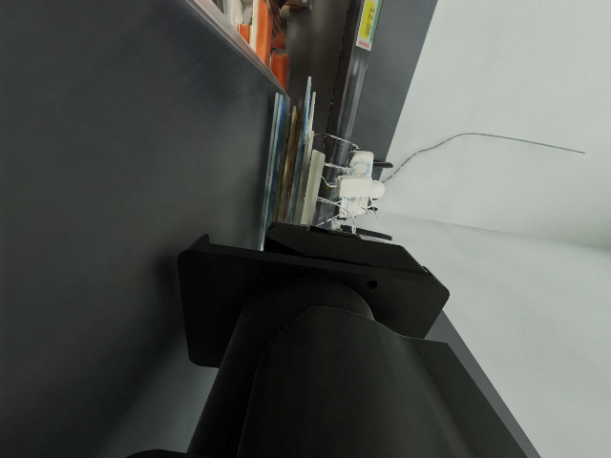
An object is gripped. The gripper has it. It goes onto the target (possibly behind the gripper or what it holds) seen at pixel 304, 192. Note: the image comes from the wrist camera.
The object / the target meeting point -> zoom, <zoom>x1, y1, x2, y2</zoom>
<zoom>180, 100, 490, 410</zoom>
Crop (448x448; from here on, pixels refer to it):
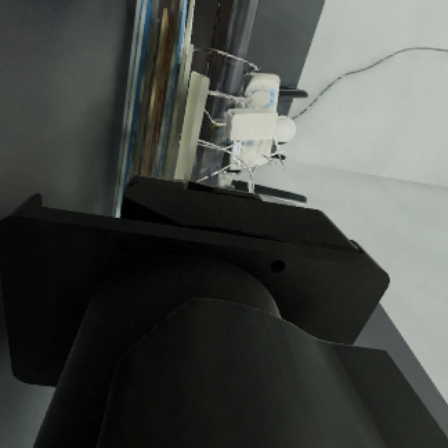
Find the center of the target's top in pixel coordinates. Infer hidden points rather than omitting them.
[180, 133]
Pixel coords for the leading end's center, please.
[181, 151]
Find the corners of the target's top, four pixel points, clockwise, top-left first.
[195, 44], [171, 199], [172, 181], [185, 94]
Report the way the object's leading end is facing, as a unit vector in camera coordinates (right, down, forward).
[-0.99, -0.15, -0.05]
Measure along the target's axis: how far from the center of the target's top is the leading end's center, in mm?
3.8 mm
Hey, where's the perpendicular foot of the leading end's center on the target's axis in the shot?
[184, 134]
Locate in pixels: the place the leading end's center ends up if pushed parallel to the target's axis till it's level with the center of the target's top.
[177, 151]
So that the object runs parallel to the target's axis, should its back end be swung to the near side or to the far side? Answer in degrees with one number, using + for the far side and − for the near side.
-0.5
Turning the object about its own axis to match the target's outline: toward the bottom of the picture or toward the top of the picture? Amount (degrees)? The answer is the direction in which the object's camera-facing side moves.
up, 17.3°
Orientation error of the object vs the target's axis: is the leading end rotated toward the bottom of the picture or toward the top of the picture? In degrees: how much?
down, 0.3°
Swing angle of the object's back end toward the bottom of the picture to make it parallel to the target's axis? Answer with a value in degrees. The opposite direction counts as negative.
0.3
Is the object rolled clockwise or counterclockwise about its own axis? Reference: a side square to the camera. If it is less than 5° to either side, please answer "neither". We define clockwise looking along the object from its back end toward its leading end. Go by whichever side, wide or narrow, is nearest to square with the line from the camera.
counterclockwise
